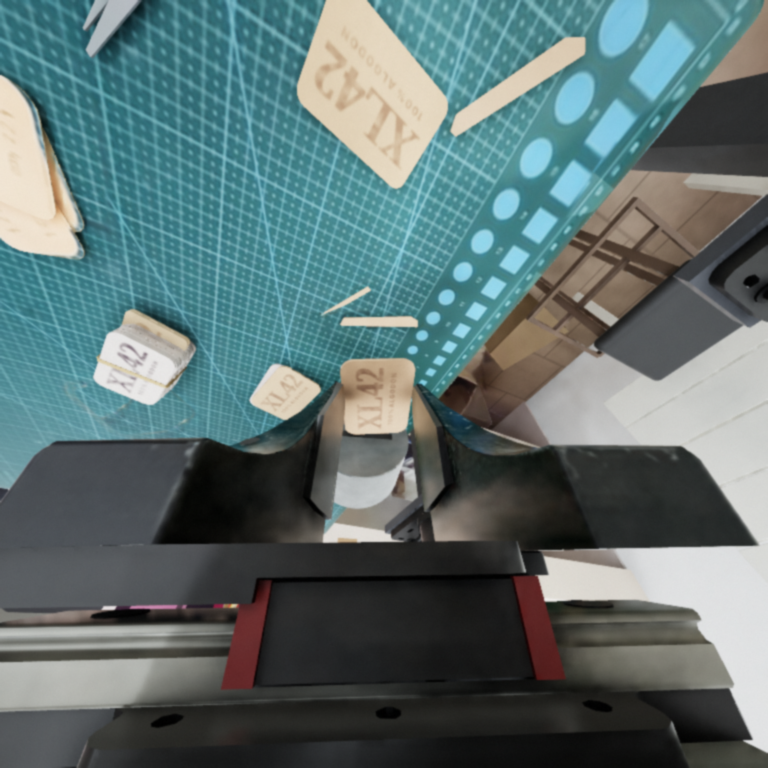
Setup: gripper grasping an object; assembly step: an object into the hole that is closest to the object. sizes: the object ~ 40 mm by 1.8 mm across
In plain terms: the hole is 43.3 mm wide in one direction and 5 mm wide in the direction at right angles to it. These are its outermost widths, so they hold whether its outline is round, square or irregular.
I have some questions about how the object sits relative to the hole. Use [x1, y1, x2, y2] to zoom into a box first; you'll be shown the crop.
[280, 320, 430, 470]
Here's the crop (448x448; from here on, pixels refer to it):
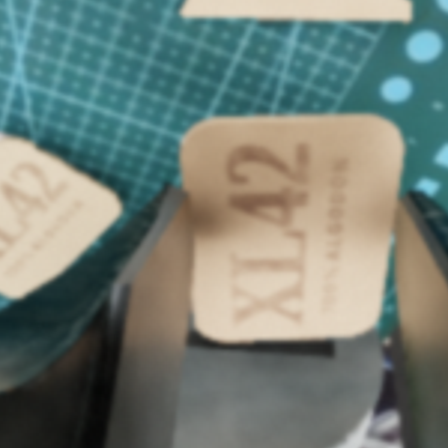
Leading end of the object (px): (287, 336)
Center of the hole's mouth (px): (247, 342)
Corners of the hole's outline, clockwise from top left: (159, 327), (334, 341), (335, 357), (157, 344)
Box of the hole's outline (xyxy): [157, 327, 335, 357]
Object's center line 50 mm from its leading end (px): (292, 159)
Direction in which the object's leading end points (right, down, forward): [-0.04, 0.76, 0.65]
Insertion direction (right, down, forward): [-0.15, 0.75, 0.65]
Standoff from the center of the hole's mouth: 16.6 mm
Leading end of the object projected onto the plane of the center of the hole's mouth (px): (277, 380)

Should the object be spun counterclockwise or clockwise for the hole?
Clockwise

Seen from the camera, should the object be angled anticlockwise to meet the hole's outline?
No

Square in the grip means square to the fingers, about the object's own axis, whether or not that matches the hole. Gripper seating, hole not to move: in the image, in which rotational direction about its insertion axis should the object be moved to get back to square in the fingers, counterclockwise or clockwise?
Clockwise

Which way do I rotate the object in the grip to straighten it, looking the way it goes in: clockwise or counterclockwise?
clockwise

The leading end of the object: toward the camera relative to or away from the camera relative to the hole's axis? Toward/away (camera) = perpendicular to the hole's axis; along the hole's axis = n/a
Toward

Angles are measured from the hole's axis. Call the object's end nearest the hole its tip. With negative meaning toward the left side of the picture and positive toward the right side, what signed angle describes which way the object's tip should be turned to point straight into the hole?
-7°

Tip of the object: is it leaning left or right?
Right.
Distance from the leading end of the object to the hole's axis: 12.7 mm
